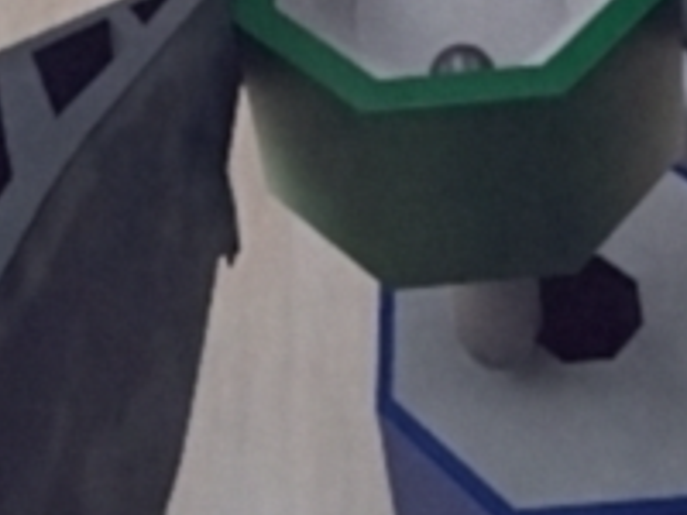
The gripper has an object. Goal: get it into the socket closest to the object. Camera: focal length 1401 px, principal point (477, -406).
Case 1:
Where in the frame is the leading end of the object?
(499, 340)
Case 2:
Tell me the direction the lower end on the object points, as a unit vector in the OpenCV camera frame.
[0.08, 0.88, 0.47]
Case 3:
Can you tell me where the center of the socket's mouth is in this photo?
(583, 306)
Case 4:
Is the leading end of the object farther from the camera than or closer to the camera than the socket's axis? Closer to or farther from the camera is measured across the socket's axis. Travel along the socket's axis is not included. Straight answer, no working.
closer
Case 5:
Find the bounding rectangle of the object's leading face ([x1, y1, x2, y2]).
[461, 305, 537, 377]
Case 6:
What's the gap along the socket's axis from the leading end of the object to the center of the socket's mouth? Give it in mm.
1 mm
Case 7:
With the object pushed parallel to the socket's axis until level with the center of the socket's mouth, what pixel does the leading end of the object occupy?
(500, 350)
